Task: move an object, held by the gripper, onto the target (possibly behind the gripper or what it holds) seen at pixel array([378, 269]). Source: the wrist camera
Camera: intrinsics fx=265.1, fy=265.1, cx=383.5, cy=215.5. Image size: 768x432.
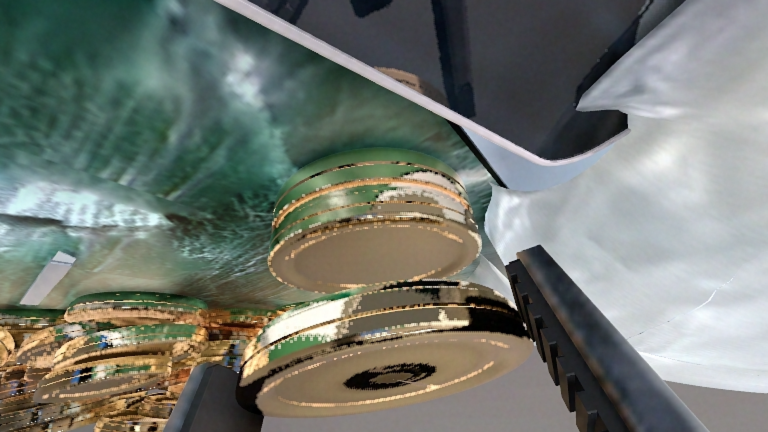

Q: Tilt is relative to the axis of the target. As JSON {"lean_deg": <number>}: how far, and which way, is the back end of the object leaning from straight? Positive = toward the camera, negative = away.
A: {"lean_deg": 13.3}

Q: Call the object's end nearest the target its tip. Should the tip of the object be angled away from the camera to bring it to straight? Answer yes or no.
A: no

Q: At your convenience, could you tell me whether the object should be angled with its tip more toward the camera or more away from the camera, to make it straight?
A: Toward

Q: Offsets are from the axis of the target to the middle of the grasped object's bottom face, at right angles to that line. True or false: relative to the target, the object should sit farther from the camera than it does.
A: True

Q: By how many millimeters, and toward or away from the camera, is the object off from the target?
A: 8 mm toward the camera.

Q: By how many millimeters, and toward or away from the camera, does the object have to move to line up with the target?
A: 8 mm away from the camera.

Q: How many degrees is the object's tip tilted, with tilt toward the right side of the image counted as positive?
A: -3.0°

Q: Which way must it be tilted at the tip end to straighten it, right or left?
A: right

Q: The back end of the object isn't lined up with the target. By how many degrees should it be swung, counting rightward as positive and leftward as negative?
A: -3.0°
